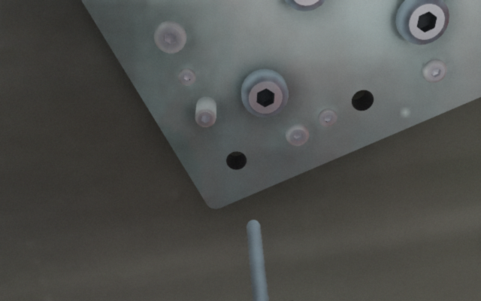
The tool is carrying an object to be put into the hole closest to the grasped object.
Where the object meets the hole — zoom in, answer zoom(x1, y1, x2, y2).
zoom(100, 41, 360, 301)
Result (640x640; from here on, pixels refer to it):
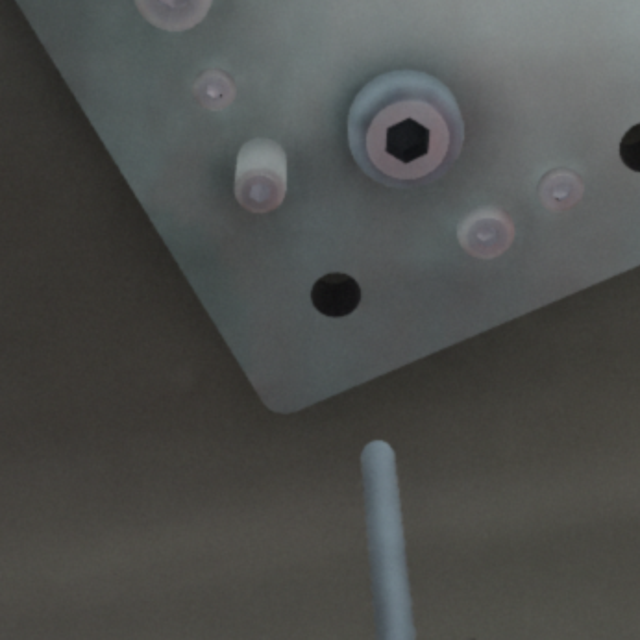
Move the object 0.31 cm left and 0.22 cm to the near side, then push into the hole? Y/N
Yes. It's already straight, so go ahead.
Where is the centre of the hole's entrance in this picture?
(336, 295)
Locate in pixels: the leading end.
(377, 452)
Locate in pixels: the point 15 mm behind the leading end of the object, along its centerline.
(387, 551)
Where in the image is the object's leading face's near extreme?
(376, 438)
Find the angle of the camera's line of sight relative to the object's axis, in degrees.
35
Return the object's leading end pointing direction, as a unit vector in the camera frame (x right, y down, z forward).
[-0.04, -0.46, 0.89]
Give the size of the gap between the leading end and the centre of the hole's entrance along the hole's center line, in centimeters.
3.03
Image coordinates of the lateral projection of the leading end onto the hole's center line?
(343, 436)
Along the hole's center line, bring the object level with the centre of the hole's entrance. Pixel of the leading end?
(363, 309)
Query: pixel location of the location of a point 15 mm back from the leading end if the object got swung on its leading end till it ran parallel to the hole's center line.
(386, 548)
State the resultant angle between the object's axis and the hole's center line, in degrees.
1
